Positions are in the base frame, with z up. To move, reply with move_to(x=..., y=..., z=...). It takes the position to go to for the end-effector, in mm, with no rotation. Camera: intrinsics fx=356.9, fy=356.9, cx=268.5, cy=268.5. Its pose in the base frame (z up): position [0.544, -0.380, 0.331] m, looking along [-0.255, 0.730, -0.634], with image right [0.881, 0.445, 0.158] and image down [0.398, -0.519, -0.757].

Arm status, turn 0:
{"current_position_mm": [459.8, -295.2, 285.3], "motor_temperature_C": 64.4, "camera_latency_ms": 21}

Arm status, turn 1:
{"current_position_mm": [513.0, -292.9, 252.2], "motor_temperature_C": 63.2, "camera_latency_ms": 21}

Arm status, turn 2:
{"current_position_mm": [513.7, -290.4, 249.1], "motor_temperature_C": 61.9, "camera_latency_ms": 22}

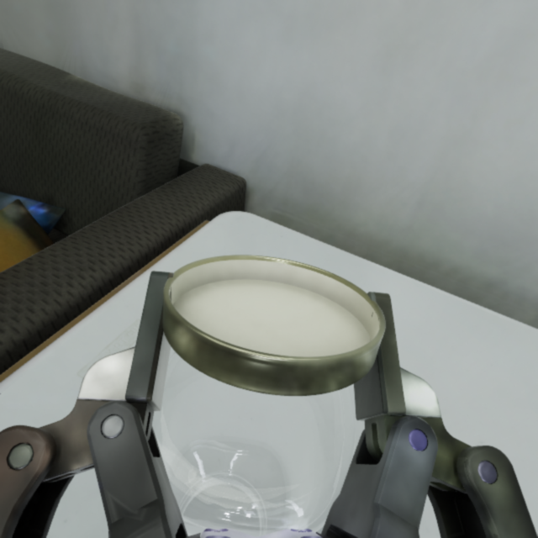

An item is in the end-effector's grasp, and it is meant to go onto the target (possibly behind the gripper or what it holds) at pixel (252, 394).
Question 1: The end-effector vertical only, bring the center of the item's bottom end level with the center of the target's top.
move_to(x=513.7, y=-290.4, z=214.2)
